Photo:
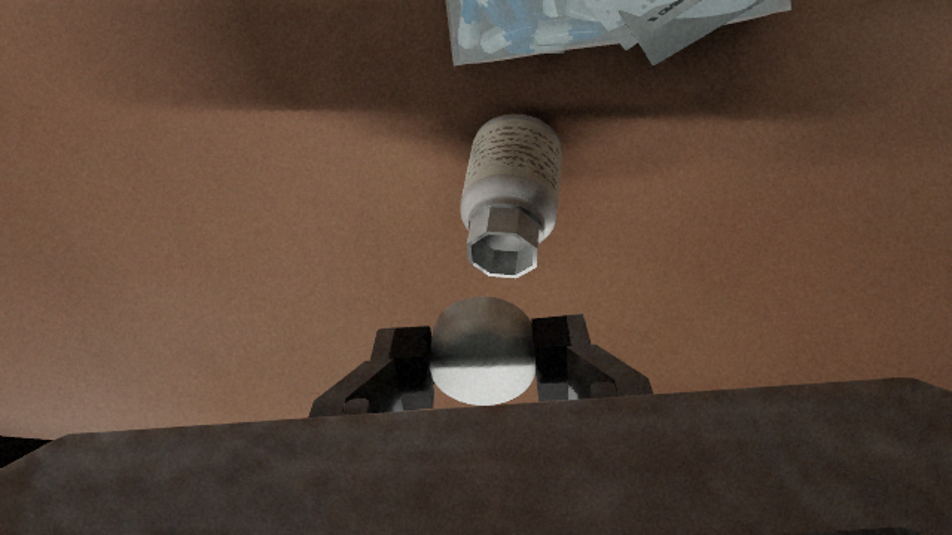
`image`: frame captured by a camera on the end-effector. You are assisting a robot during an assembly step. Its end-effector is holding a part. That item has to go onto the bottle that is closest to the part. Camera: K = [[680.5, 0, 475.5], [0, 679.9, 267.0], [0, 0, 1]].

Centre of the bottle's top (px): [502, 255]
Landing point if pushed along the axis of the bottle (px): [496, 249]
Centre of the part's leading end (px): [483, 335]
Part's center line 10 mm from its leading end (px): [482, 359]
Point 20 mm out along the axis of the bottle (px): [494, 305]

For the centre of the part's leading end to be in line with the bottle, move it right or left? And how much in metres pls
0.0020 m right

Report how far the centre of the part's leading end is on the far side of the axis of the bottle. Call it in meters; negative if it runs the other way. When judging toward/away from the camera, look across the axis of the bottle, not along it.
-0.0028
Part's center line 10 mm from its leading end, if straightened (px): [479, 365]

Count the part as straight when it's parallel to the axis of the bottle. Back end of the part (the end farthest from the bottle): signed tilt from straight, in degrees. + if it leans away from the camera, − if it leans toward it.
-16°
